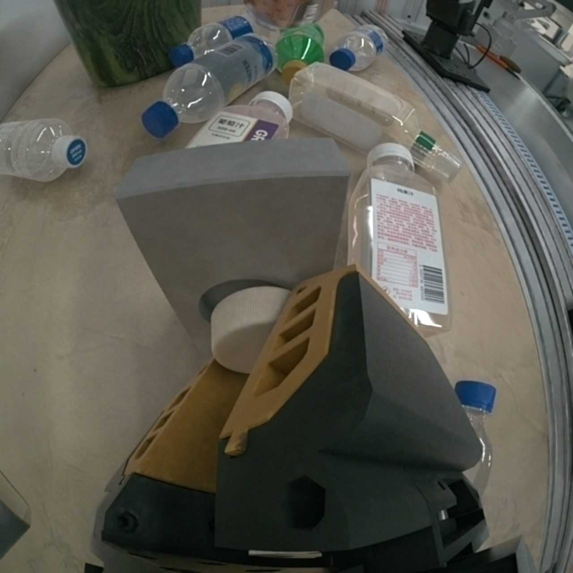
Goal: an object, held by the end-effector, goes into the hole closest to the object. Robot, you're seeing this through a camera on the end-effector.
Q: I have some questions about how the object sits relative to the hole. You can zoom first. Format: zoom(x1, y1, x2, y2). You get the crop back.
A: zoom(170, 200, 370, 400)
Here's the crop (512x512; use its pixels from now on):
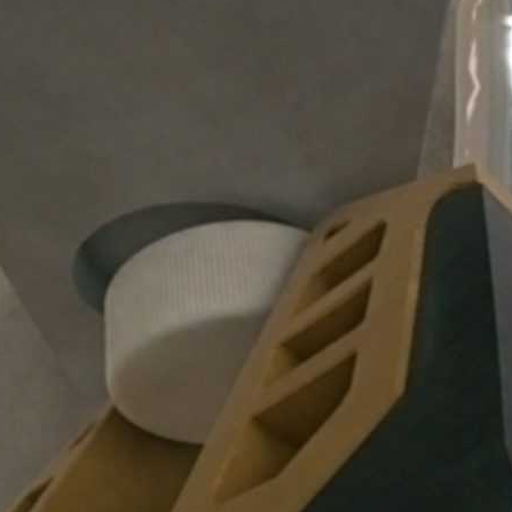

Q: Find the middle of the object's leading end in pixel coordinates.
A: (231, 306)

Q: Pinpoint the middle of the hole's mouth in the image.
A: (197, 280)

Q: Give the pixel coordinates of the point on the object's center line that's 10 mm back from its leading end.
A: (238, 366)

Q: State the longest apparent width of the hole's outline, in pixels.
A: 251

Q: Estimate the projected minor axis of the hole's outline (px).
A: 137

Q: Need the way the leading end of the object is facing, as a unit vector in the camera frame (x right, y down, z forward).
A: [-0.15, -0.73, 0.67]

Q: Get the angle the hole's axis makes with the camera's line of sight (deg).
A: 57

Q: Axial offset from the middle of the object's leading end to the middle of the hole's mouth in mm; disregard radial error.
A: 4.4 mm

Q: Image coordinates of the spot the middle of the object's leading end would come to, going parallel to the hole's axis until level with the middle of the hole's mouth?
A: (230, 280)

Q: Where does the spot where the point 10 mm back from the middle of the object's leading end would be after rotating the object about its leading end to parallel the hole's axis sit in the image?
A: (234, 370)

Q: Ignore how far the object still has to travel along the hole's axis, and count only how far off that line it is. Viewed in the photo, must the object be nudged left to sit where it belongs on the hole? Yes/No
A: Yes

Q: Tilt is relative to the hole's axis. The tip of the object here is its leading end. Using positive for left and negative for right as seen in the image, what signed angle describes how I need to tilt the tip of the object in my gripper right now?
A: -3°

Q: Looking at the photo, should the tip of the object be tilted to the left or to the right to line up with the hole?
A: To the right.

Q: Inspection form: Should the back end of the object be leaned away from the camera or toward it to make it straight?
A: The back end should be leaned 6° away from the camera.

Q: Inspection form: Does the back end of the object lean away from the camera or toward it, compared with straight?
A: The back end leans 6° toward the camera.
